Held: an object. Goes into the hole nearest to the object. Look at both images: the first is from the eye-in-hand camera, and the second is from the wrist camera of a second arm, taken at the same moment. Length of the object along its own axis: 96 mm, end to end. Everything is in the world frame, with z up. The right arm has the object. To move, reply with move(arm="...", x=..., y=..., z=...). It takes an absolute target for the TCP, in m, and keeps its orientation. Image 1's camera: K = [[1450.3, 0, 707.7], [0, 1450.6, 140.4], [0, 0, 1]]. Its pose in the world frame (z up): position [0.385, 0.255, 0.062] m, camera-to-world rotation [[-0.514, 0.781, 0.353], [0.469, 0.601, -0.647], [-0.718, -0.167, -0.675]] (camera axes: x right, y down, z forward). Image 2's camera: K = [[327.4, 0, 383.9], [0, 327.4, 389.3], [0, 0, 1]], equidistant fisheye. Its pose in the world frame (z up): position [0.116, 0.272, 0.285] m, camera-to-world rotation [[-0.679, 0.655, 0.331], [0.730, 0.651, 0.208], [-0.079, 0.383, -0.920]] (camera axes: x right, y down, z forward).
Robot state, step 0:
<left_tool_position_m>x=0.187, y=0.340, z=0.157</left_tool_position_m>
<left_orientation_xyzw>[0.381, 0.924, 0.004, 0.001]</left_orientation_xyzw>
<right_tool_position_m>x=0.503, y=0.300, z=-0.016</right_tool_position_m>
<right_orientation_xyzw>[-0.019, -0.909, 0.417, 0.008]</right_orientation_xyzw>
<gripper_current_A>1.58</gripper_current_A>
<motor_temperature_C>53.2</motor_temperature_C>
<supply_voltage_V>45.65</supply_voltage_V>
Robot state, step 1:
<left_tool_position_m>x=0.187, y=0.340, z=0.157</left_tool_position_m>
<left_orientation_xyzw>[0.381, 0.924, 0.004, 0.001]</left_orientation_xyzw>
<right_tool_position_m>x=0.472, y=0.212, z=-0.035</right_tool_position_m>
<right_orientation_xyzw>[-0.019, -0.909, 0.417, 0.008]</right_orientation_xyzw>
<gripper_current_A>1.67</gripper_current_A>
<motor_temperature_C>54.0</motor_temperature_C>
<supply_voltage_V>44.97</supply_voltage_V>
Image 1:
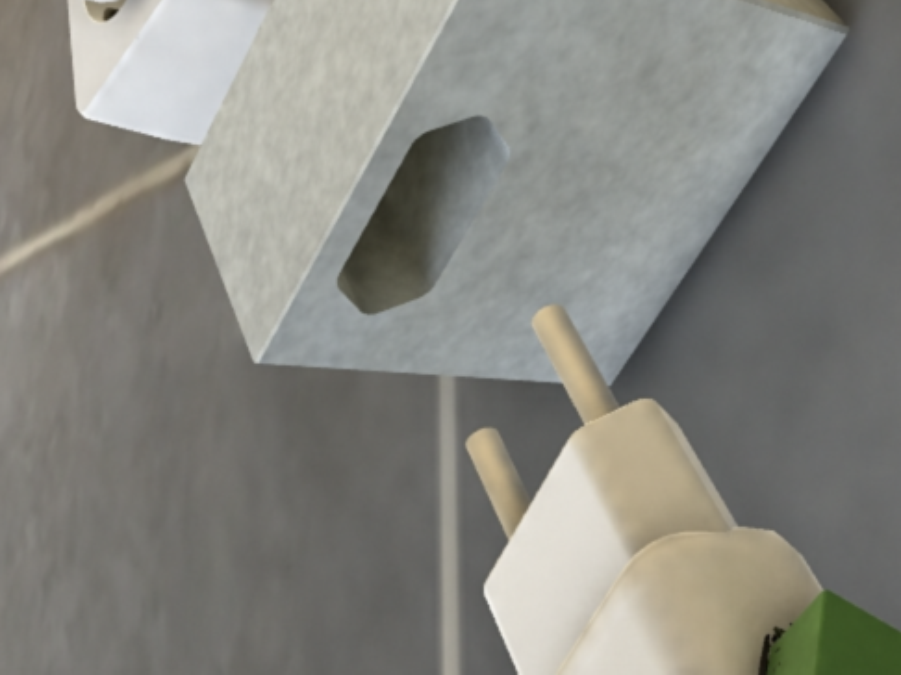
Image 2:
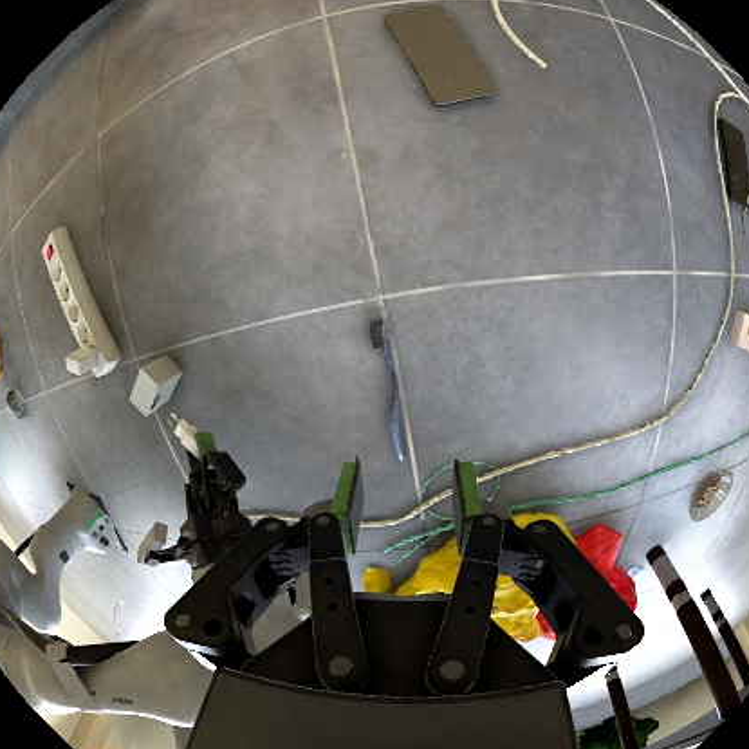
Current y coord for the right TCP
0.212
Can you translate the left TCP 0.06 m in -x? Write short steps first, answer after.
Now at x=0.187, y=0.340, z=0.157
Move by x=-0.060, y=0.000, z=0.000
x: 0.187 - 0.060 = 0.127
y: 0.340 + 0.000 = 0.340
z: 0.157 + 0.000 = 0.157
Answer: move(arm="left", x=0.127, y=0.340, z=0.157)
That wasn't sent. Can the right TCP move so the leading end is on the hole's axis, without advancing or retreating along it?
move(arm="right", x=0.476, y=0.212, z=-0.039)
